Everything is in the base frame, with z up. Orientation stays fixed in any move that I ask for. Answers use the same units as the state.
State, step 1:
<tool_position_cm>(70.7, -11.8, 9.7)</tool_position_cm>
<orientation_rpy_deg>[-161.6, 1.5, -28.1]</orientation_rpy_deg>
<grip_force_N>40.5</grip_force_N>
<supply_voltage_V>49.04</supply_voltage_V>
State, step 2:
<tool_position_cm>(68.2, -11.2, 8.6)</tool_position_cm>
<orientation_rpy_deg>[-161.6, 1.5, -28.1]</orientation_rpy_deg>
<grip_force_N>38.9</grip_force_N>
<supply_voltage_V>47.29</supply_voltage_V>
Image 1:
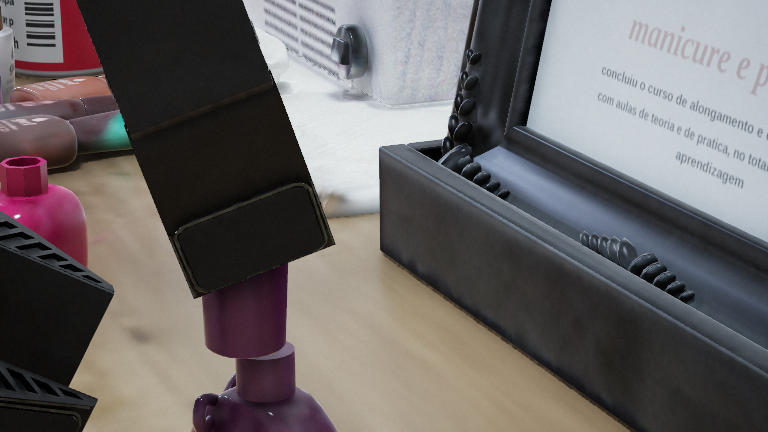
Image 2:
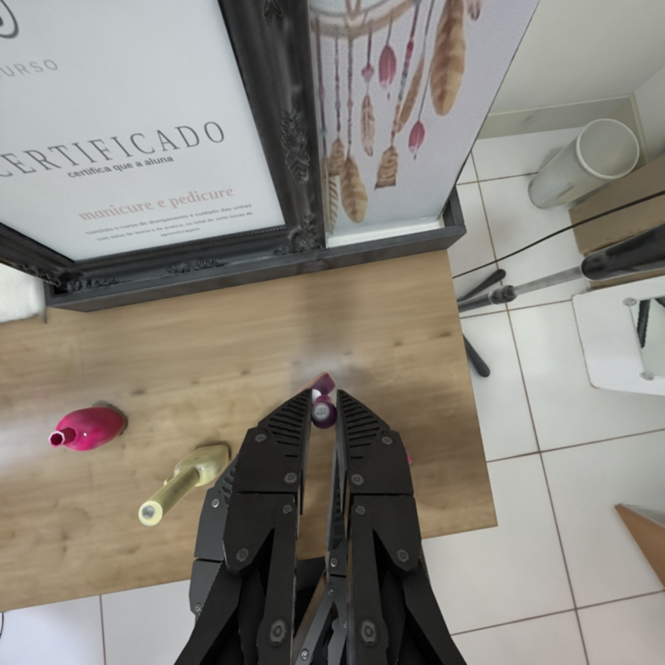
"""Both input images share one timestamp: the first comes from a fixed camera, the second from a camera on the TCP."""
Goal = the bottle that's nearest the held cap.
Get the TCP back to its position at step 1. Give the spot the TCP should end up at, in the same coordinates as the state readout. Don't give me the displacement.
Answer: (70.7, -11.8, 9.7)
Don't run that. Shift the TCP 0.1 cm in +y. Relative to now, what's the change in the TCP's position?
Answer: (0.0, 0.1, 0.0)
